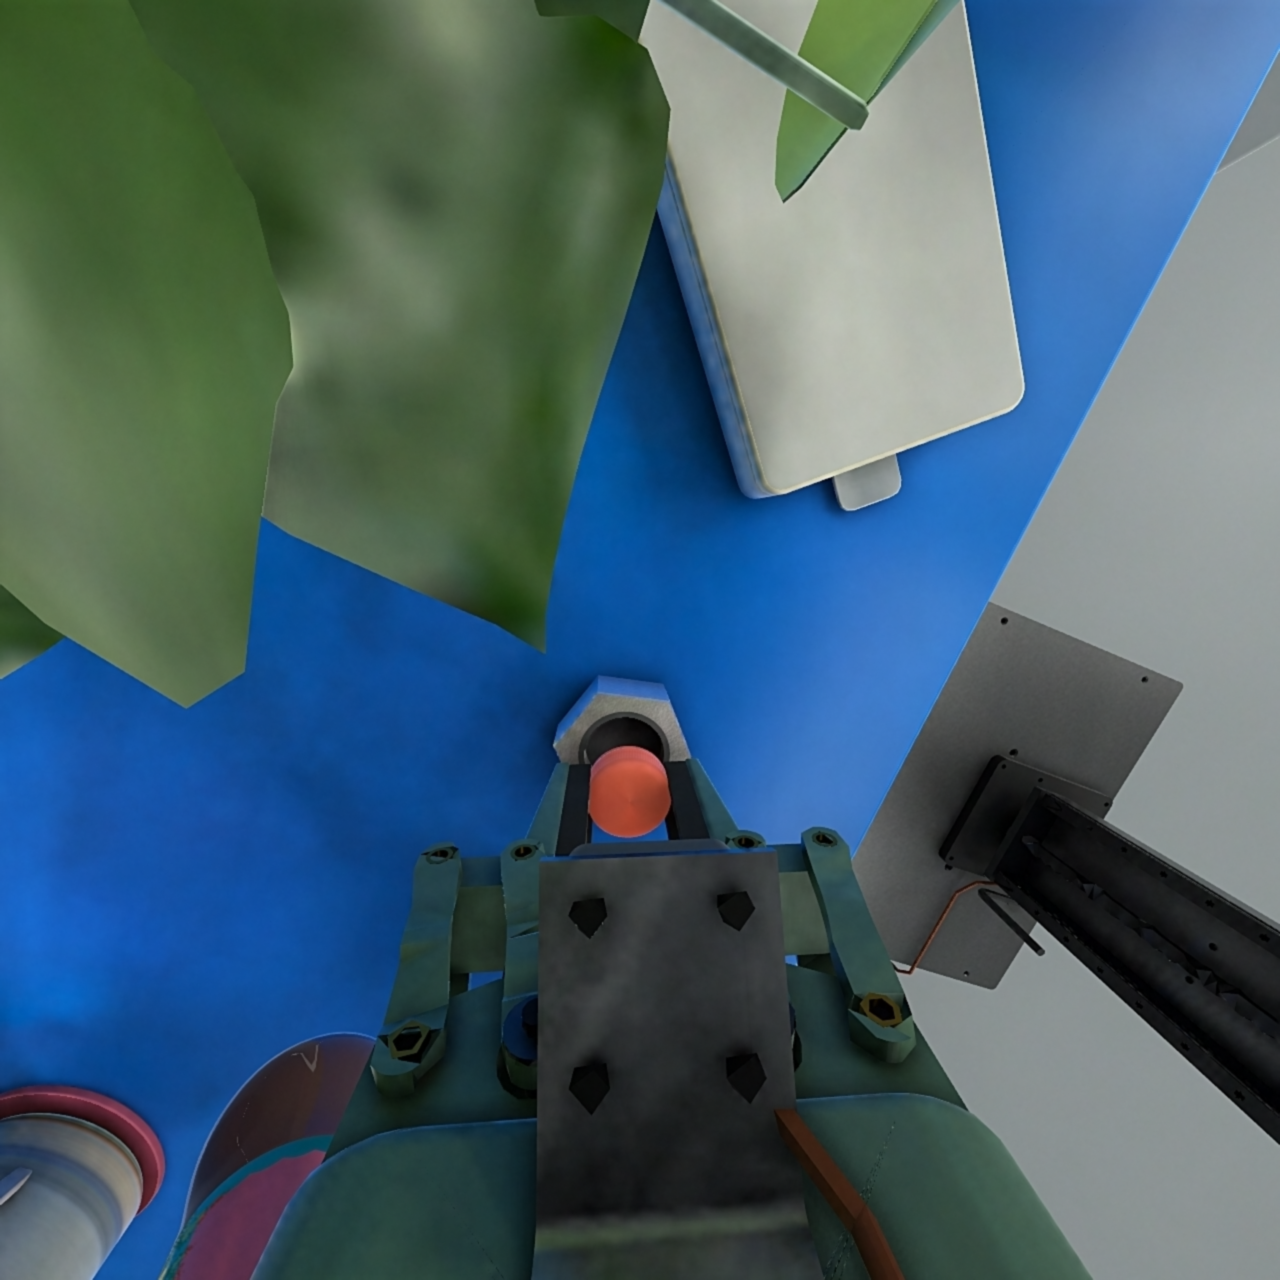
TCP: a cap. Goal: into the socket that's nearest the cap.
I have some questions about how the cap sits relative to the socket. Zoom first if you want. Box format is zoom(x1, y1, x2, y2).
zoom(540, 680, 720, 860)
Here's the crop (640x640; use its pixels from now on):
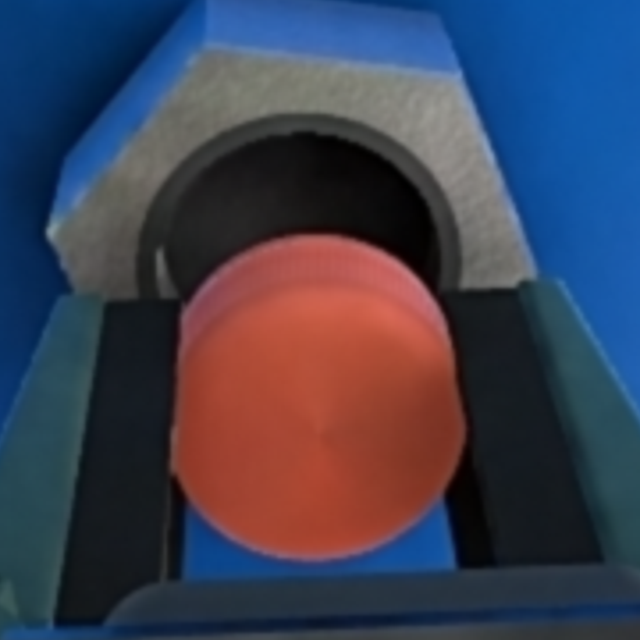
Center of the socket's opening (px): (299, 266)
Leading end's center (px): (310, 357)
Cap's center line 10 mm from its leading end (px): (315, 407)
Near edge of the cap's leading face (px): (299, 229)
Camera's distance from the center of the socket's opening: 19.5 cm
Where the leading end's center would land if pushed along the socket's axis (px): (305, 305)

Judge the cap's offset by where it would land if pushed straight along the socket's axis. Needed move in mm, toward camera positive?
5 mm

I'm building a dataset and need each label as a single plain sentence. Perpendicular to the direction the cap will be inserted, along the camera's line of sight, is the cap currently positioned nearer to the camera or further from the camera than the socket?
It is positioned further from the camera.

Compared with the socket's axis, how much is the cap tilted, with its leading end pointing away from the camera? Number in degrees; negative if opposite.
+1

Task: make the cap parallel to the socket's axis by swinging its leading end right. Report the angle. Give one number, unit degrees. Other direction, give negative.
+1
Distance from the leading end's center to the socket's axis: 5 mm
